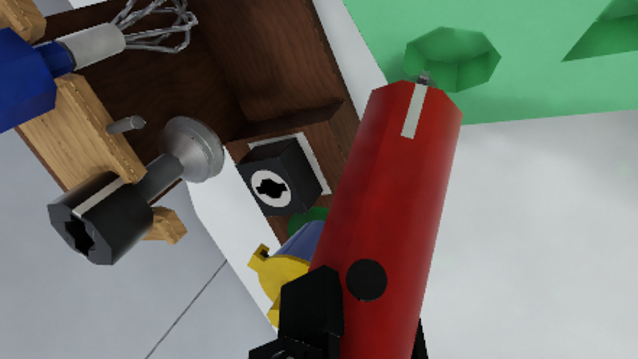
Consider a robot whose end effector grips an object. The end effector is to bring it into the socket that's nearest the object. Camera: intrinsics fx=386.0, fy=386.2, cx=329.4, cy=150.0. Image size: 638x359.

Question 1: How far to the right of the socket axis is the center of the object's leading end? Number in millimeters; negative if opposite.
-9.5
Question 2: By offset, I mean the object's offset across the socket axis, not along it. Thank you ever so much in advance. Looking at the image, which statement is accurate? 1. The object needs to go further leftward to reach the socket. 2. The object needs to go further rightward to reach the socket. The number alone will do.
2
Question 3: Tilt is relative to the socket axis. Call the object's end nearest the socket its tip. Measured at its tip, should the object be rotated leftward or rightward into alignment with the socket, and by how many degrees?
Leftward, 7°
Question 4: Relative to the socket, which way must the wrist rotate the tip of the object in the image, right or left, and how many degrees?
Left, 7 degrees
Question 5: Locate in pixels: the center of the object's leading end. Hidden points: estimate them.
[422, 81]
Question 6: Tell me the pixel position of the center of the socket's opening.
[448, 62]
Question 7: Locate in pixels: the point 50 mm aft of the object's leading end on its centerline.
[390, 193]
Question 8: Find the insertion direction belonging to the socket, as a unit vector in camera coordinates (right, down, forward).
[0.21, -0.86, 0.47]
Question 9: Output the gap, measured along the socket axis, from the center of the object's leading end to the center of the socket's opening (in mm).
9.8 mm
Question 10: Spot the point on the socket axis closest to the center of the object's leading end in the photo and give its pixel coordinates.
[447, 81]
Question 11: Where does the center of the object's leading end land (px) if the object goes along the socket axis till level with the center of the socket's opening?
[424, 62]
